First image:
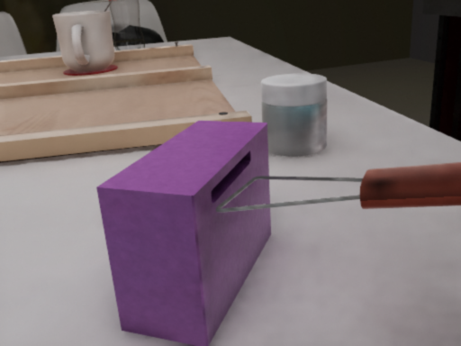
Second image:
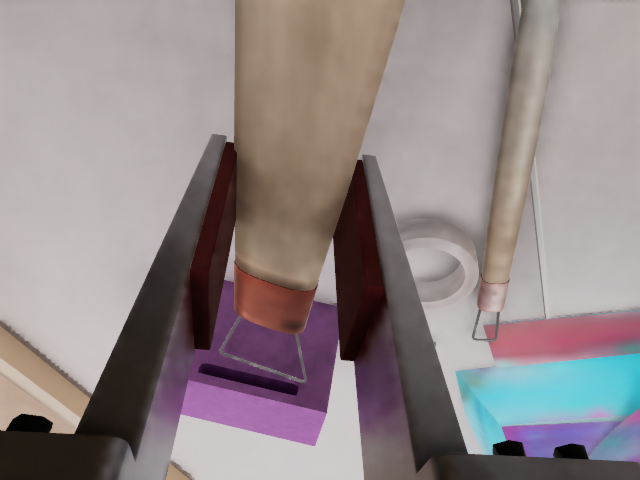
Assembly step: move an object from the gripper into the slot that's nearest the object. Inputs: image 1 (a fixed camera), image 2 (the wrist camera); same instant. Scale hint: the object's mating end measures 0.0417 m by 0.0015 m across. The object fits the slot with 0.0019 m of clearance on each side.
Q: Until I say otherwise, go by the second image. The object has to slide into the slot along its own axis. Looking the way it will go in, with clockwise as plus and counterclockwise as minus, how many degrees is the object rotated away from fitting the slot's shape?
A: +5°
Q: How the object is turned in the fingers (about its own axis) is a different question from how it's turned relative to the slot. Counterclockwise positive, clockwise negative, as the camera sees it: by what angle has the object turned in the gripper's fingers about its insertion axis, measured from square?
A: -16°
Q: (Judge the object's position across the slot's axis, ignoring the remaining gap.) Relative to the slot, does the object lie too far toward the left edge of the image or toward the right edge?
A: It lies too far toward the right edge.
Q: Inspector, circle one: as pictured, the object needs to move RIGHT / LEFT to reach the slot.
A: Left
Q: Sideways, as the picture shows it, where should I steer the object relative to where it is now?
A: Further left
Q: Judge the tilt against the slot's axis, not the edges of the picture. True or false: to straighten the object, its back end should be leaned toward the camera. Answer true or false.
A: false
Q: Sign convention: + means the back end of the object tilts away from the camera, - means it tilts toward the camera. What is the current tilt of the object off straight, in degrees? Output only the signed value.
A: -9
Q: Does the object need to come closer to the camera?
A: Yes.
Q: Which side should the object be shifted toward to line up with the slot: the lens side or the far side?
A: the lens side
